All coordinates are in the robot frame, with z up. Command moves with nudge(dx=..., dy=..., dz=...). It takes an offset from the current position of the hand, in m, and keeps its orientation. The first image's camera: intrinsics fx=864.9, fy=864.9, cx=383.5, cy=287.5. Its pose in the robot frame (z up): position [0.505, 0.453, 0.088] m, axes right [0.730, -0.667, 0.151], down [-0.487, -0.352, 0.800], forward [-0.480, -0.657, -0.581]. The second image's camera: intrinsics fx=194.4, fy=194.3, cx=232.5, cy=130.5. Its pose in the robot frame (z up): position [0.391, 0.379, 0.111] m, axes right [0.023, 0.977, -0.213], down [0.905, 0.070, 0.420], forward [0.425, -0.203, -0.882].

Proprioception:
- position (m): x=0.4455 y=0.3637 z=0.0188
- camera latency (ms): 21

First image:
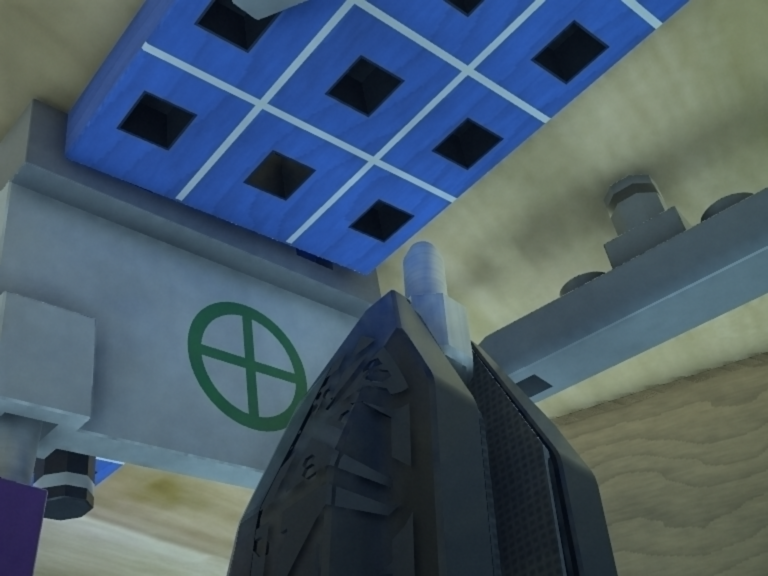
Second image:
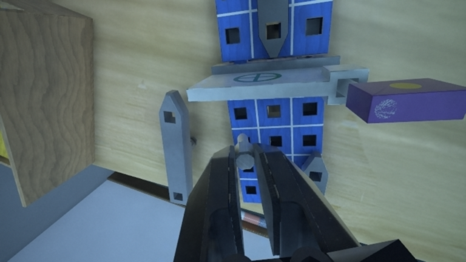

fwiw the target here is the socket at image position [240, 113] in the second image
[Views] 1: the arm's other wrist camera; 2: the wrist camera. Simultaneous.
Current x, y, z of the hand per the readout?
x=0.4455 y=0.3637 z=0.0188

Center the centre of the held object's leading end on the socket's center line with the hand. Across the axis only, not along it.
nudge(dx=-0.0094, dy=-0.0037, dz=0.0000)

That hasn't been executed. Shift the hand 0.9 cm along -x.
nudge(dx=-0.0090, dy=0.0000, dz=0.0000)
